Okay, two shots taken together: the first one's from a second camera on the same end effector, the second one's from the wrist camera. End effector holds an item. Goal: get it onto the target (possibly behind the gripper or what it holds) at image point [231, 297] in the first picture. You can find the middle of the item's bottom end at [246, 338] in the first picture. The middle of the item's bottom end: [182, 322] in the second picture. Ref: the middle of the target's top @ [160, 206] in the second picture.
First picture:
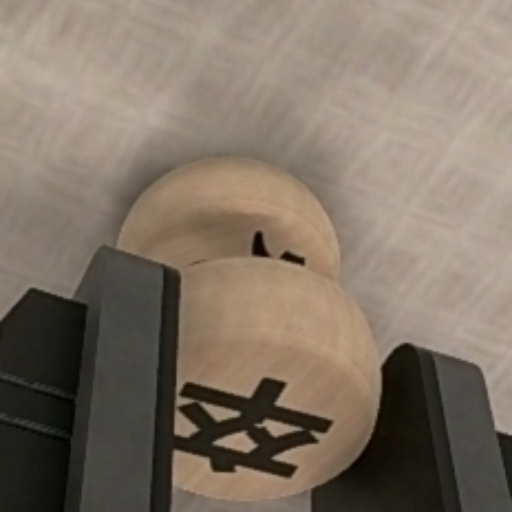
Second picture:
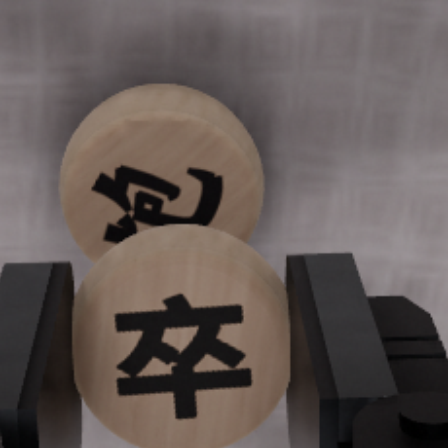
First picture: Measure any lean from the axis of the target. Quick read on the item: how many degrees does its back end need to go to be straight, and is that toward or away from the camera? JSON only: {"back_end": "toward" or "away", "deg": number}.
{"back_end": "toward", "deg": 8}
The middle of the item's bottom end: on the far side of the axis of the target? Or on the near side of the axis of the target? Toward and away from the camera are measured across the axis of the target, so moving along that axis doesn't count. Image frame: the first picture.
near side
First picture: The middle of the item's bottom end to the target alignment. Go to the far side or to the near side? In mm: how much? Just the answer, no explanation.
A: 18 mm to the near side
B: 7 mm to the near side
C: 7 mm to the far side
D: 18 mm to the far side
C
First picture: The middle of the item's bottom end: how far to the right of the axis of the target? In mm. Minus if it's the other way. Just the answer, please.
1
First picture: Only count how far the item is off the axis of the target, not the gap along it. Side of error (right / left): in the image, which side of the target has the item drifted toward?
Right
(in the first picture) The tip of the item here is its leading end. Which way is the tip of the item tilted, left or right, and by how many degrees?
Right, 6 degrees
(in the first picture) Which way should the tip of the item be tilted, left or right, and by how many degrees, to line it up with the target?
Left, 6 degrees
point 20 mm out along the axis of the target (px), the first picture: [246, 422]
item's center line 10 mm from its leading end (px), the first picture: [245, 420]
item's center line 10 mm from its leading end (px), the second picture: [182, 354]
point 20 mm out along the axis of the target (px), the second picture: [156, 288]
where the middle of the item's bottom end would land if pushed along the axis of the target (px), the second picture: [183, 255]
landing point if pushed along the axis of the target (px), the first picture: [234, 243]
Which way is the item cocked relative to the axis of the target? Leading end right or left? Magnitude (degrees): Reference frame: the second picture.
0°
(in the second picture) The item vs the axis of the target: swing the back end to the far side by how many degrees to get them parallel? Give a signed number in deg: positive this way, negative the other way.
10
